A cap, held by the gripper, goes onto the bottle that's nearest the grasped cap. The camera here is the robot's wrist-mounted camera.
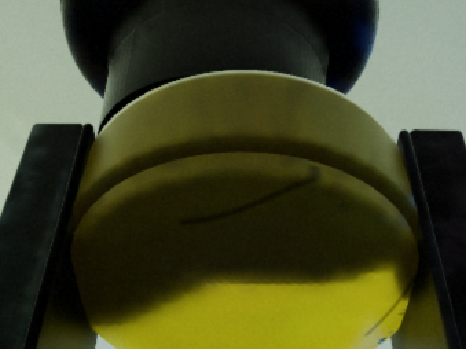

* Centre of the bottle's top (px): [213, 160]
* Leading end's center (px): [244, 200]
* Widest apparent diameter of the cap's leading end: 324 px
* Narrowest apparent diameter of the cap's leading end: 224 px
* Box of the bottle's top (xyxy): [95, 74, 329, 226]
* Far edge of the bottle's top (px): [213, 226]
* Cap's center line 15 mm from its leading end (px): [243, 299]
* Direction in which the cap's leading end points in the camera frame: [0.02, -0.71, 0.70]
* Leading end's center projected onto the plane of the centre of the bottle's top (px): [245, 148]
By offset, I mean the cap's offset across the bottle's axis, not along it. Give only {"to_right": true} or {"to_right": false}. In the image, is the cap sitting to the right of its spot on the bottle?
{"to_right": true}
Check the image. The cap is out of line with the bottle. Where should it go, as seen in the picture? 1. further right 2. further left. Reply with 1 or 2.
2
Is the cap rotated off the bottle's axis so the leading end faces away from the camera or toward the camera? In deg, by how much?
Away, 7°
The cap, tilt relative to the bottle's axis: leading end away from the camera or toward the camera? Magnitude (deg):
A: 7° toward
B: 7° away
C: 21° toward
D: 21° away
B
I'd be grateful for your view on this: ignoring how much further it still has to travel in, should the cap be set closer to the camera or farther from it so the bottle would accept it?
farther
